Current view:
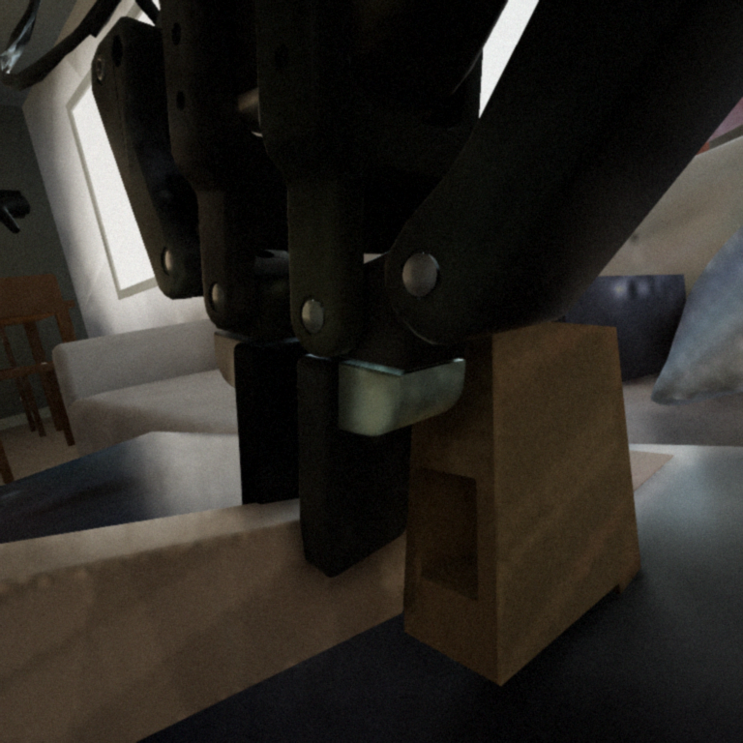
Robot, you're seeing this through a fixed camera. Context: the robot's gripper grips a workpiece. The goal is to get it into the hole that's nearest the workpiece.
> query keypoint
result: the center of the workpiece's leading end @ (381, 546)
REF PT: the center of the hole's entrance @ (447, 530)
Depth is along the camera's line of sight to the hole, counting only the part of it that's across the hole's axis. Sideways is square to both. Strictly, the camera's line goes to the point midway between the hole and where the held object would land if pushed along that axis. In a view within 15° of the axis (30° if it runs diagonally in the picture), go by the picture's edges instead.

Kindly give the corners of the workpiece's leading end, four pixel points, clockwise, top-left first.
(360, 485), (409, 497), (404, 613), (355, 590)
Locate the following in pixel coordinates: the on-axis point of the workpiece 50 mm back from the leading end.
(155, 615)
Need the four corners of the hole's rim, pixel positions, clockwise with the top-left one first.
(418, 467), (476, 478), (478, 602), (421, 577)
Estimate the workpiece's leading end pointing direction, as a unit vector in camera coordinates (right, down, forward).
[0.68, 0.06, 0.73]
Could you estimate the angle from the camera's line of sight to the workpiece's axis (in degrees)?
44.1 degrees
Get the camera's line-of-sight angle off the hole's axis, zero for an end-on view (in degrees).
43.0 degrees
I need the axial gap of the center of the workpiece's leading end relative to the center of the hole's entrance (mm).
7.2 mm
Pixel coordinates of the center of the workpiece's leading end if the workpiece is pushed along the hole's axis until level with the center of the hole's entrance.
(403, 537)
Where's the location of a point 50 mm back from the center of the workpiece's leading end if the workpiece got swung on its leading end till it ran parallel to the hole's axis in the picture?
(145, 638)
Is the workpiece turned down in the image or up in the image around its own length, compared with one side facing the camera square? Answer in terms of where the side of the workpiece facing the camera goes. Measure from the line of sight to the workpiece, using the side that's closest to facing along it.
down
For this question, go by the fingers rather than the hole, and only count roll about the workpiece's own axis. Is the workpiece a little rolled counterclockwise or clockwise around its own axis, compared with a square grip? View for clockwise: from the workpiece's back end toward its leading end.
counterclockwise
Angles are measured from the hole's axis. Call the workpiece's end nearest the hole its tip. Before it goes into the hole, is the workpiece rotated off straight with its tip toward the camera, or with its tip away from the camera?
It's rotated with its tip away from the camera.
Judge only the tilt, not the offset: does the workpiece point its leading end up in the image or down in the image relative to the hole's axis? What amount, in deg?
down, 2.7 degrees
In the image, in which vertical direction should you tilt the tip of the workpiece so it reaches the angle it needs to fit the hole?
Up
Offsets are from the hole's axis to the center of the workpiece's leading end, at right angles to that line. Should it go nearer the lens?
Yes
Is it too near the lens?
No
